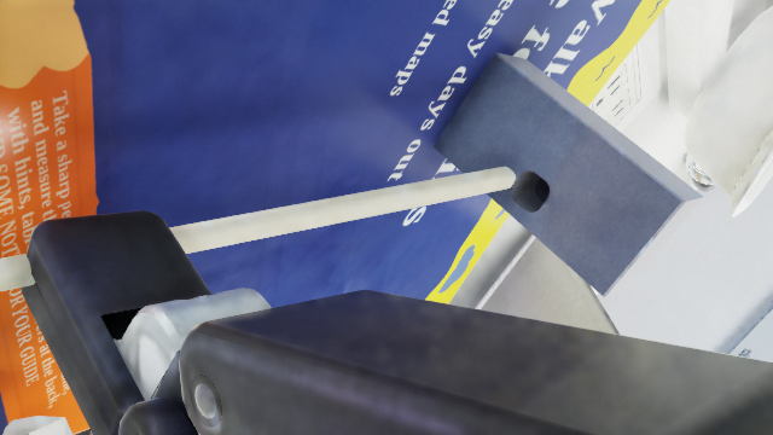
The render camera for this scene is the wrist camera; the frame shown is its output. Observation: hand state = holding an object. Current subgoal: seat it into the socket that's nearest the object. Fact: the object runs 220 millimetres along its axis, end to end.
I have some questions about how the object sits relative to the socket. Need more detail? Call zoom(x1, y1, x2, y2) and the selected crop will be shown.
zoom(410, 120, 560, 270)
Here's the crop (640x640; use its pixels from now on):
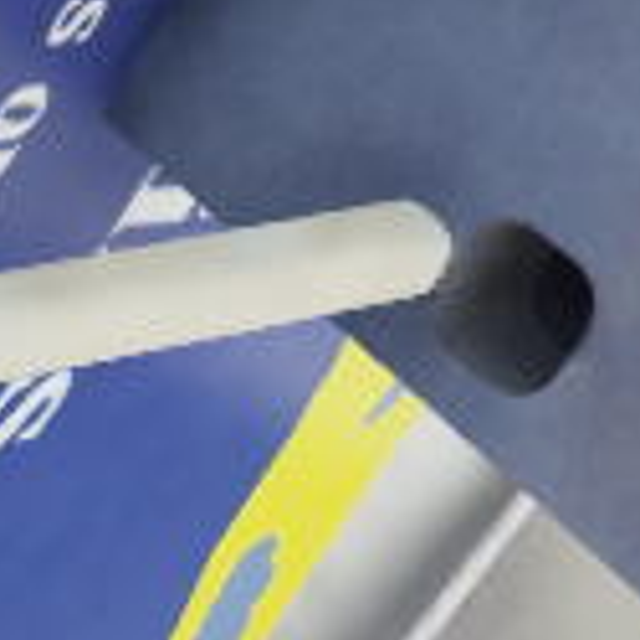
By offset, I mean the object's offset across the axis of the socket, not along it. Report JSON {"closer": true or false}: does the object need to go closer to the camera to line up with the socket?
{"closer": true}
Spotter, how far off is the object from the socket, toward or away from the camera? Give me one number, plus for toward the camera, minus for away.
-2.7 mm
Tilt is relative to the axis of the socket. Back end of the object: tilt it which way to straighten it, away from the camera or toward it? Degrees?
Toward the camera, 10.0°
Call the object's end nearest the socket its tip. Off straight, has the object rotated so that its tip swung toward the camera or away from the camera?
Toward the camera
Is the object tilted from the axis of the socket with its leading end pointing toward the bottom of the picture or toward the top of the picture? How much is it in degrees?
3.2° up
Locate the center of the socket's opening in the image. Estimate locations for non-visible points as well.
(511, 307)
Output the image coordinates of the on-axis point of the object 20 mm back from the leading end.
(219, 284)
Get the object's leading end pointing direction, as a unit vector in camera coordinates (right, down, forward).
[0.67, -0.14, 0.73]
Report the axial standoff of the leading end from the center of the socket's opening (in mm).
7.9
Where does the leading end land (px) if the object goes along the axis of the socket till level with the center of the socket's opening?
(465, 242)
